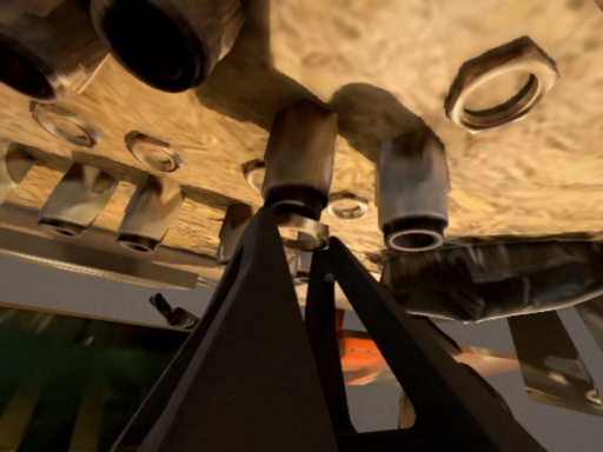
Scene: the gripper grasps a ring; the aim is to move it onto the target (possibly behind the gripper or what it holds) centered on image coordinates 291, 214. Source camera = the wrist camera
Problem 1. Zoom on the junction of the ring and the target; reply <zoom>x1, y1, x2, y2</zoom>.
<zoom>230, 150, 370, 290</zoom>
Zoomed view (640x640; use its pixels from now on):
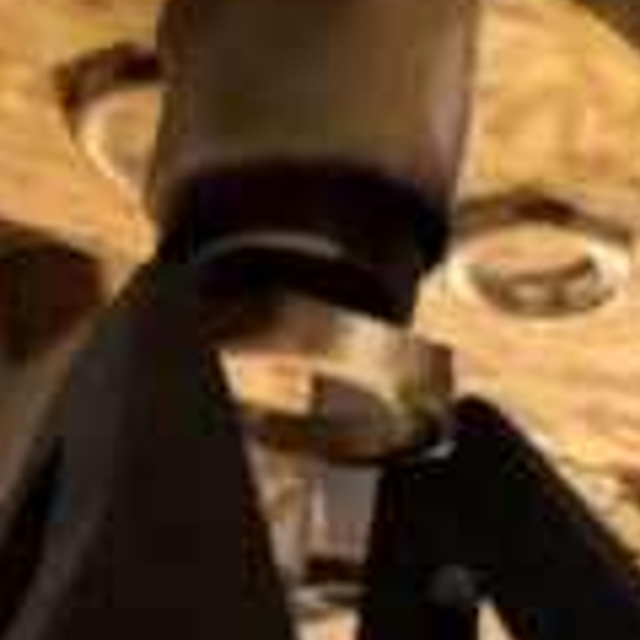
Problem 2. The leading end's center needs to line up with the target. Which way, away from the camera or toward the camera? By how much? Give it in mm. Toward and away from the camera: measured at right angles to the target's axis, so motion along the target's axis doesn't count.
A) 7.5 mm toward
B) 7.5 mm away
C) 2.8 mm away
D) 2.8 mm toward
A
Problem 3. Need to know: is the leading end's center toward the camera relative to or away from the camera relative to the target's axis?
away
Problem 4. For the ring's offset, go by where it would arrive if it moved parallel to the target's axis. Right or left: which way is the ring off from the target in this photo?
It's off to the right.
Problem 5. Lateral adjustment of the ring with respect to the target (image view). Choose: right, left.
Left
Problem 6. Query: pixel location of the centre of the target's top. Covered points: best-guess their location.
(283, 296)
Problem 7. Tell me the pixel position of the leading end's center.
(302, 371)
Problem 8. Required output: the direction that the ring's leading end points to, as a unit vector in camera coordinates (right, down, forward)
[0.15, -0.89, 0.42]
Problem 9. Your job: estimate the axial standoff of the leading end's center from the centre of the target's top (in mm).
2.8
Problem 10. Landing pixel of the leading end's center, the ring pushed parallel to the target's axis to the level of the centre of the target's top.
(307, 342)
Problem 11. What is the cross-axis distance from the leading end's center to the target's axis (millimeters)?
7.9
